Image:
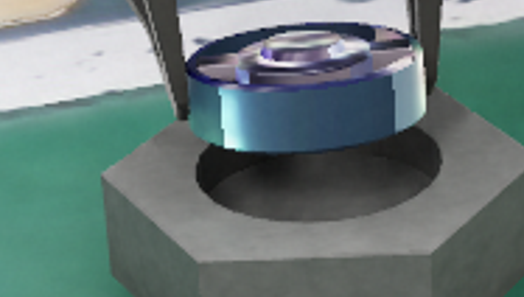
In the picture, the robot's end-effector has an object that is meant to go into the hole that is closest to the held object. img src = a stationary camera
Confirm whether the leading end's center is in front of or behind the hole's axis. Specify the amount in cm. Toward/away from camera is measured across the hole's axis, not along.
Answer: 0.69 cm behind
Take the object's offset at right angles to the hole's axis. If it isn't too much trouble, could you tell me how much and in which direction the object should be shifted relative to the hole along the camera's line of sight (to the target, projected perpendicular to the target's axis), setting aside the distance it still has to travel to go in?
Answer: 6.9 mm toward the camera
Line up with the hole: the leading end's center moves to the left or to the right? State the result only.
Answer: Right
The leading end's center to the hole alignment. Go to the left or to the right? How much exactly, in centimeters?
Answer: 0.22 cm right
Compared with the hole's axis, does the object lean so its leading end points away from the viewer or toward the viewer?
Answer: Toward
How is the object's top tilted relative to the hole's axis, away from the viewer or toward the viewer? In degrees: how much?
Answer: 9.0° away
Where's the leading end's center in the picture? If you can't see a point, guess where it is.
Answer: x=307, y=120
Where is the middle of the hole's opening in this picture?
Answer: x=318, y=164
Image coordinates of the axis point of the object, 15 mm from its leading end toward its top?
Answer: x=303, y=67
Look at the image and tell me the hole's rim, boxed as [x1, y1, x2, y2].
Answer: [195, 109, 441, 222]
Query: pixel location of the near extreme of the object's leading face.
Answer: x=309, y=156
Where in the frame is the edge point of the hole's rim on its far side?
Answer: x=314, y=109
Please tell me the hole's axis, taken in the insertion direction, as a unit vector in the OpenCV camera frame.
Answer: [0.09, 0.88, 0.46]
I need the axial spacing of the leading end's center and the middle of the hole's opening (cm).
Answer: 1.03
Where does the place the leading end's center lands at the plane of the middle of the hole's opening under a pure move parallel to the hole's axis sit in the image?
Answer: x=309, y=153
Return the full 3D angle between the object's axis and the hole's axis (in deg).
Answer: 9.1
